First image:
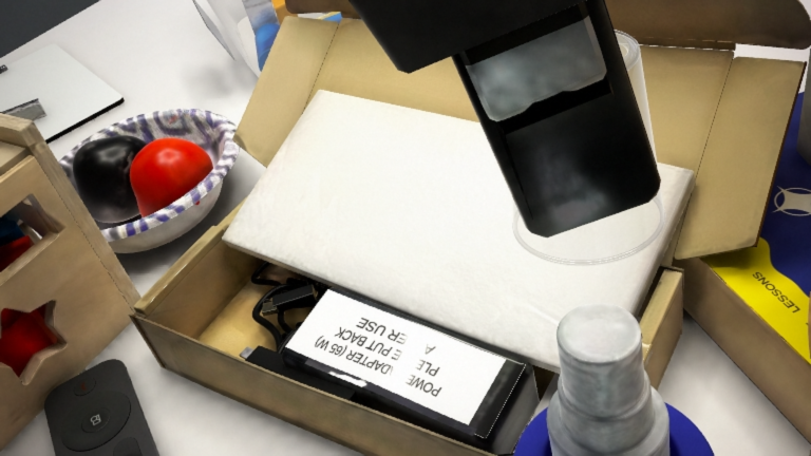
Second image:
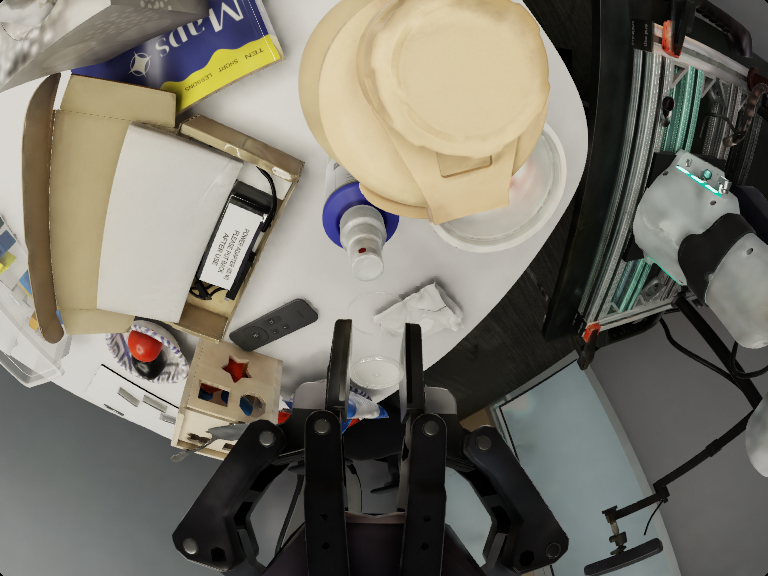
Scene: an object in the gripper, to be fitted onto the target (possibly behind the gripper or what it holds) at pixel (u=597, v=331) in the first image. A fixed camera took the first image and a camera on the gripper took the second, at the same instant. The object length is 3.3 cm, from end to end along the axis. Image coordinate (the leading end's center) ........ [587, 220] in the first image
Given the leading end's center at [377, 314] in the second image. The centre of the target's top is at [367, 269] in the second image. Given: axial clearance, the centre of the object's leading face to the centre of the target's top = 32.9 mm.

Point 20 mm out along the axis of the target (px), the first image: [591, 264]
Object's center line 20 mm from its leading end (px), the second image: [377, 348]
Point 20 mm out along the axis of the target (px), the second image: [371, 294]
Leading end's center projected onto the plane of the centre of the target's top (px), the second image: [370, 269]
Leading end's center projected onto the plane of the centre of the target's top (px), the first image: [597, 337]
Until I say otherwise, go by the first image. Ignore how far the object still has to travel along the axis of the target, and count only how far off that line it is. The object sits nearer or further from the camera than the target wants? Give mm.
Nearer, 1.7 mm.
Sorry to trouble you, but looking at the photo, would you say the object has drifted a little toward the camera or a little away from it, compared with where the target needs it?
toward
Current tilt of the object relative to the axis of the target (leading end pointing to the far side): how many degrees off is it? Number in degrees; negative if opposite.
-6.4
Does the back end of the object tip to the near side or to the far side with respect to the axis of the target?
Far side
